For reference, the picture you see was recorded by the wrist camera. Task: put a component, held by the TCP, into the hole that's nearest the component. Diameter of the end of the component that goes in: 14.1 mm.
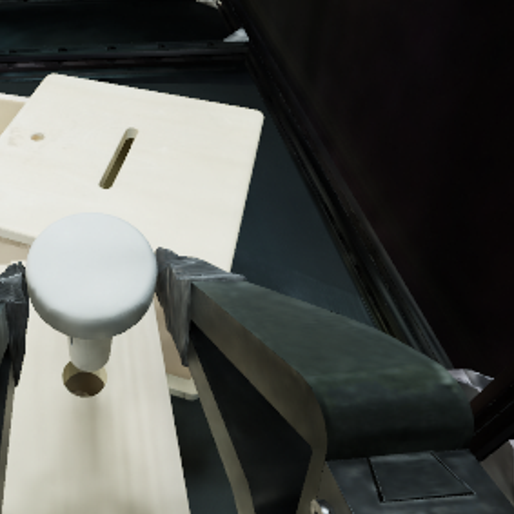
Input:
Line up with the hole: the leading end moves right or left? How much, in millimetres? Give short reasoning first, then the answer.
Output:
Leading end at (89,352), hole at (84,376)
Gap along the axis ≈ 21.3 mm
Pushed straight in, it lands at (89,383)
Its miss has a component of 4.5 px right
Scale that way ≈ 2.76 px/mm
Offset = 4.5 / 2.76 = 1.6 mm
So: 1.6 mm left
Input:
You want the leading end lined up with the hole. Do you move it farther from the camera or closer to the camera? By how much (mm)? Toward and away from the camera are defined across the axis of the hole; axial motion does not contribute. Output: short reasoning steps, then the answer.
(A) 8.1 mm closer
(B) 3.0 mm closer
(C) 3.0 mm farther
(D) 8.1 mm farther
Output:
Leading end at (89,352), hole at (84,376)
Gap along the axis ≈ 21.3 mm
Pushed straight in, it lands at (89,383)
Its miss has a component of 7.7 px closer to the camera
Scale that way ≈ 2.54 px/mm
Offset = 7.7 / 2.54 = 3.0 mm
So: C
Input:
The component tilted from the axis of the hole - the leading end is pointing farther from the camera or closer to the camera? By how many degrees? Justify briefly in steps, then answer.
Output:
If it were straight, the component would be seen about 31° from end-on
It's seen about 24° from end-on
Its top leans 31 - 24 = 7° closer to the camera, so its leading end points farther from the camera
So: 7° farther
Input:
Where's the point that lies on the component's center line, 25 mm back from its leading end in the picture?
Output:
(90,317)
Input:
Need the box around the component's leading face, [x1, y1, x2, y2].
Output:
[68, 333, 110, 372]
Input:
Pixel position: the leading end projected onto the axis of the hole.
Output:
(84,344)
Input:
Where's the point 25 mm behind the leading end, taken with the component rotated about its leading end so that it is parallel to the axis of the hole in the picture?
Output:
(89,308)
